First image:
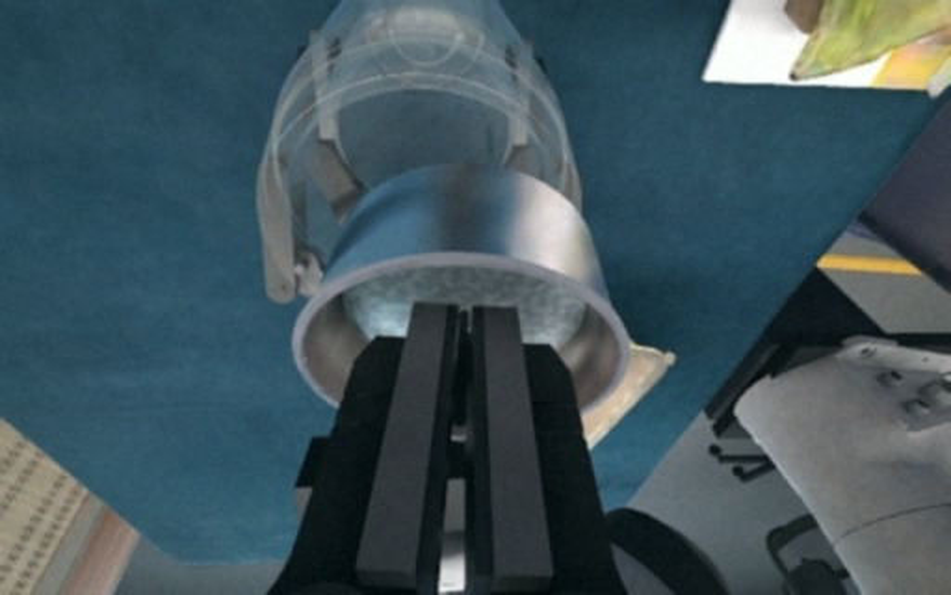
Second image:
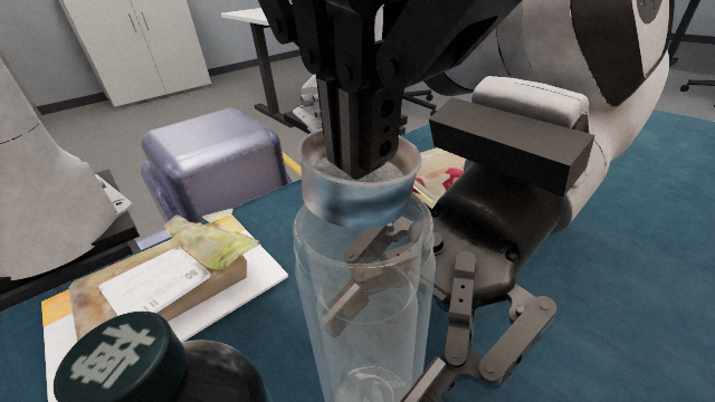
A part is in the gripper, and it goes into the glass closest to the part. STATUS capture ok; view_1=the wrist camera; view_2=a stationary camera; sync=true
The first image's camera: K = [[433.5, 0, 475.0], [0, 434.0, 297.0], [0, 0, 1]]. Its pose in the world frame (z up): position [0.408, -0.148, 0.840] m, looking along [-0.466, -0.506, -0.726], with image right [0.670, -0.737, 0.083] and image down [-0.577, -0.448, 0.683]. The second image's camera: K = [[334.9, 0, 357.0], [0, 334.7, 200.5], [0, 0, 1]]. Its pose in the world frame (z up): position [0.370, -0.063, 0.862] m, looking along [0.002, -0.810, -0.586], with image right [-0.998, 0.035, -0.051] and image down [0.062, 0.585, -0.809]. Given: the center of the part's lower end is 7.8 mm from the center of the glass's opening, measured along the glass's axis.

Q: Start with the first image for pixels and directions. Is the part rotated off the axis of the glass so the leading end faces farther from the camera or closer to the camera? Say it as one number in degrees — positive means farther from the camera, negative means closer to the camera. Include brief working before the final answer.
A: Leading end at (466, 274)
30 mm back along its center line: (459, 425)
If it were straight, that would be at (480, 413)
The difference has a component of 11.9 px farther from the camera
At about 3.81 px/mm, that's 11.9 / 3.81 = 3.1 mm
Its back end leans asin(3.1 / 30) = 6° that way, so its leading end points closer to the camera
Answer: -6

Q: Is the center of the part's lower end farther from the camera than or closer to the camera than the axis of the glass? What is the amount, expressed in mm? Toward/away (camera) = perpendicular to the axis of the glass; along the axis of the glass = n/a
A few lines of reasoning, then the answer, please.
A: The first image: leading end at (466, 274), glass at (426, 236)
The second image: leading end at (355, 194), glass at (362, 218)
Let g be the gap along the axis, d the offset away from the first image's camera, and s the offset to the right in the first image
s ≈ 7.2 mm
In the first image it looks 6.9 mm out along the axis: 0.57 g + 0.82 d - 0.06 s = 6.9
In the second image it looks -2.3 mm across the axis (right is positive): 0.73 d - 0.68 s = -2.3
Solving: g = 7.7 mm, d = 3.6 mm
Answer: farther, 3.6 mm

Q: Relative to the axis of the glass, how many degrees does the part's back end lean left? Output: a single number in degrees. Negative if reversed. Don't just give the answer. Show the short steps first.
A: Leading end at (466, 274)
30 mm back along its center line: (459, 425)
If it were straight, that would be at (480, 413)
The difference has a component of 21.1 px left
At about 7.1 px/mm, that's 21.1 / 7.1 = 3.0 mm
Its back end leans asin(3.0 / 30) = 6° that way, so its leading end points right
Answer: 6
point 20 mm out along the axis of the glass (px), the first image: (426, 308)
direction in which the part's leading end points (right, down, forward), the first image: [0.02, -0.76, 0.65]
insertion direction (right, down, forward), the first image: [-0.08, -0.68, 0.73]
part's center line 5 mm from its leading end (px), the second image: (356, 184)
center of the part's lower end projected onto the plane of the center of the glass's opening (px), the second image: (356, 208)
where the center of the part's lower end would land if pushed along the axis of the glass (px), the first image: (463, 249)
